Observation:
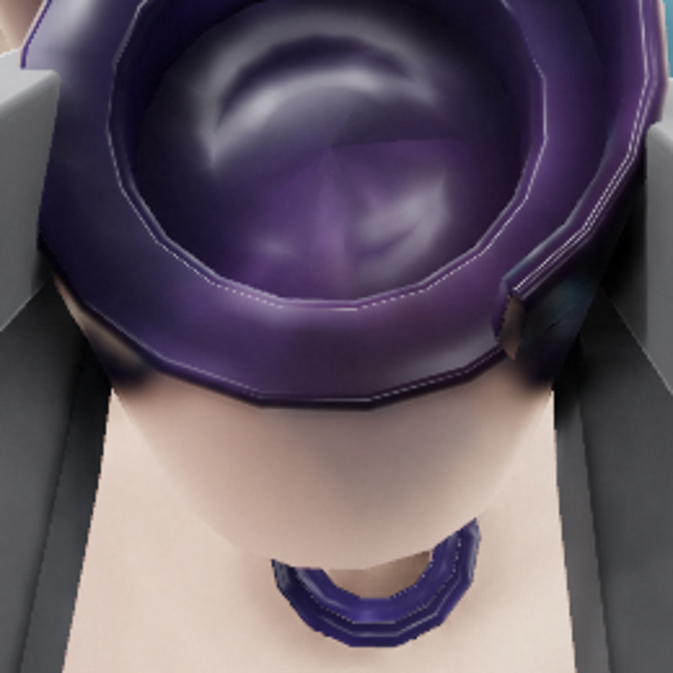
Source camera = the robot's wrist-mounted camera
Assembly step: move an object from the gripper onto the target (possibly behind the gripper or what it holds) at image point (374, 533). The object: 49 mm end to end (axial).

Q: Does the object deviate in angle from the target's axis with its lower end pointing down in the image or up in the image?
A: Down
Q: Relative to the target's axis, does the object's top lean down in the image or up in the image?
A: Up
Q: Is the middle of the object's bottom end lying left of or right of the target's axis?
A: Left
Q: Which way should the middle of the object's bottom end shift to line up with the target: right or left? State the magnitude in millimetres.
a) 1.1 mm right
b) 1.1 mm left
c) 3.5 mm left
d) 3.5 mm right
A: d
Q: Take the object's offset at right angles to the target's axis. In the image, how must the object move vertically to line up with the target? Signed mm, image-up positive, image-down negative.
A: -5.4 mm
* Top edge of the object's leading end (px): [341, 176]
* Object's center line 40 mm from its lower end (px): [328, 127]
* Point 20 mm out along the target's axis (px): [376, 512]
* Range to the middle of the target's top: 17.6 cm
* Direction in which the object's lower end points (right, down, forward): [-0.03, 0.37, 0.93]
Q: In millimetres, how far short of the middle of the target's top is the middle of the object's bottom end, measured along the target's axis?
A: Unclear from nearly end-on: about 63 to 81 mm. A side view would settle it.
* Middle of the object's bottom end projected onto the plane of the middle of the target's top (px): [344, 486]
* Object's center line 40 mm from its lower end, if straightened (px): [328, 187]
